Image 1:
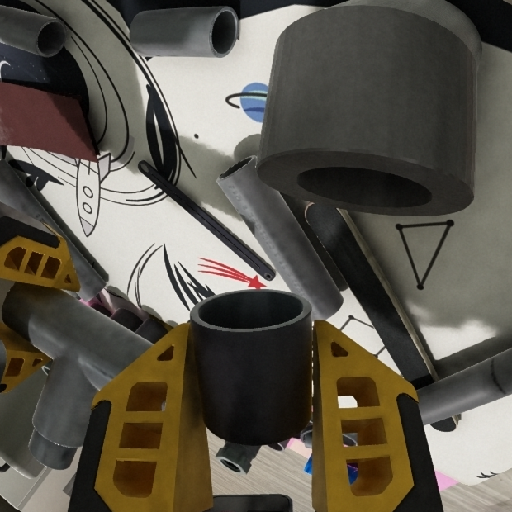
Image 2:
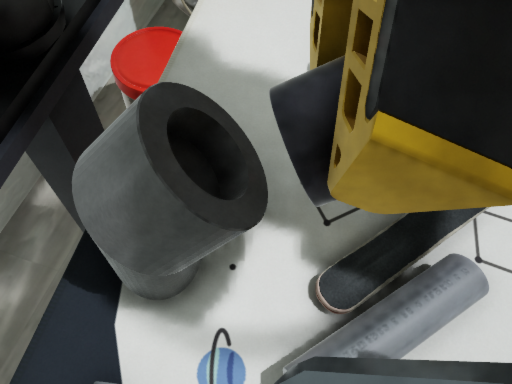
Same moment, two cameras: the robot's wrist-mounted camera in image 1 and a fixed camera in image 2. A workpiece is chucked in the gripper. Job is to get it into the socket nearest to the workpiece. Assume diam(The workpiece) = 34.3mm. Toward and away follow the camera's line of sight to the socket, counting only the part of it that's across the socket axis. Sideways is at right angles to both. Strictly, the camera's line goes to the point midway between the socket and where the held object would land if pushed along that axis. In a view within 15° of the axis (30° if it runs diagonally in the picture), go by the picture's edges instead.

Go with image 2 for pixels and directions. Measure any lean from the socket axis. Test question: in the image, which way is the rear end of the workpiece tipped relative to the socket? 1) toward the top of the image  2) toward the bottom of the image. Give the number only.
2
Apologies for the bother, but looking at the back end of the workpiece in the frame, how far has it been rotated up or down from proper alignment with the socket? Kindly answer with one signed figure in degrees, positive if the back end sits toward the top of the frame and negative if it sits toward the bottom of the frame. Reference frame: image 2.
-13.7°
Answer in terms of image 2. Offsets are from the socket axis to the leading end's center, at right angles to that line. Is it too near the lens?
Yes
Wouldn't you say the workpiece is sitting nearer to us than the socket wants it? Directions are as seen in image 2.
Yes
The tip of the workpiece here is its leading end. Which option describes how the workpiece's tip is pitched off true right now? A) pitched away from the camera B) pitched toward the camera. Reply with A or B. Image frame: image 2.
B
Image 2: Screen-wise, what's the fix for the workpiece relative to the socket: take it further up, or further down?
Take it further up on the screen.
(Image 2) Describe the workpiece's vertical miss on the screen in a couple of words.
Too far down
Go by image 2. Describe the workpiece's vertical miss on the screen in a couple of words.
Too far down
